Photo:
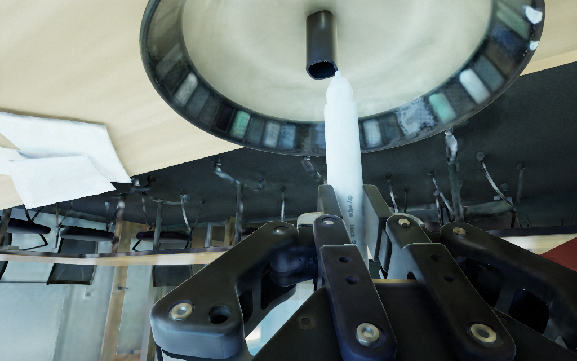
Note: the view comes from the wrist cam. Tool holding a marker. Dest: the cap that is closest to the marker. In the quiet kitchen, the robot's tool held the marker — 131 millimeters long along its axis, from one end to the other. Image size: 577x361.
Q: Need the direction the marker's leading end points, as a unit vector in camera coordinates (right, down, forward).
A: [0.00, -0.95, 0.32]
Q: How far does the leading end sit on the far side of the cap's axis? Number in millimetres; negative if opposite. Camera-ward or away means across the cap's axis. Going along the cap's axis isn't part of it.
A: 1.9
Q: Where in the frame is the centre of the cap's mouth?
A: (322, 70)
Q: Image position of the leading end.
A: (338, 71)
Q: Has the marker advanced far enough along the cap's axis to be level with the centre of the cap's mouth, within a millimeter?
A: yes
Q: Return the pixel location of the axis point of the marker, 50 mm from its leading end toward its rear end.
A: (342, 149)
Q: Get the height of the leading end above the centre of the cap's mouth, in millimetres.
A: 0.4 mm
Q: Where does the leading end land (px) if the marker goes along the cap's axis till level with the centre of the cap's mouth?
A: (337, 70)
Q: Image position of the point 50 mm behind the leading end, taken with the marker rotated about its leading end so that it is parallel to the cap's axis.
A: (341, 150)
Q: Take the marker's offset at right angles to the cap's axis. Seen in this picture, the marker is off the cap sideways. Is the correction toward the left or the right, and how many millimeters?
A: Toward the left, 9.2 mm
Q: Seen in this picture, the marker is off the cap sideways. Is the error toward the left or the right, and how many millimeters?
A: Toward the right, 9.2 mm
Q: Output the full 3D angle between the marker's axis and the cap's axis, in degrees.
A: 1°
